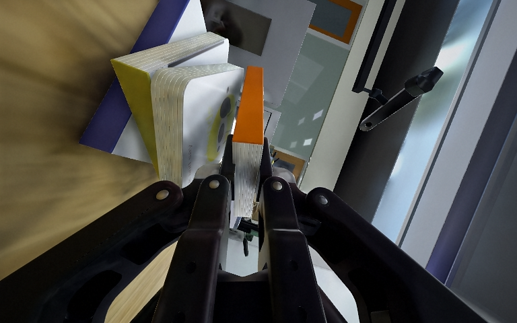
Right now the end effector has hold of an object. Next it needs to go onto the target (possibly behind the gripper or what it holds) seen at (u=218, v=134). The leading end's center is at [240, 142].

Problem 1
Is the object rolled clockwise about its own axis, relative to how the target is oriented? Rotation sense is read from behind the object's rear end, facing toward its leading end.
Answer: no
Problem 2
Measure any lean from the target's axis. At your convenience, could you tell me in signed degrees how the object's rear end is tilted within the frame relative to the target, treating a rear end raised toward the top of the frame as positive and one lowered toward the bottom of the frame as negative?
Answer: +14°
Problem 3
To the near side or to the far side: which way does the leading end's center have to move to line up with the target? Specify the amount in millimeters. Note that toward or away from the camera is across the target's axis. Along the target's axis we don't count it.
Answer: Can't tell exactly from this view: probably between 21.0 mm to the near side and 8.0 mm to the near side. I'd look again from closer, or from another side.
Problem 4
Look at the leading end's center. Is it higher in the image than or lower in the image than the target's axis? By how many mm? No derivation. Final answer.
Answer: lower, 0.1 mm
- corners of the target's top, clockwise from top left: [183, 81], [245, 67], [227, 149], [182, 222]
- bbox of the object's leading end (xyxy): [228, 65, 246, 219]
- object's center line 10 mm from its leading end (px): [251, 143]
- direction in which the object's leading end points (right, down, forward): [-0.99, -0.08, -0.06]
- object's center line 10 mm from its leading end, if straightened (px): [250, 145]
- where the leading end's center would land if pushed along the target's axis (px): [221, 135]
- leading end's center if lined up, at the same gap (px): [238, 141]
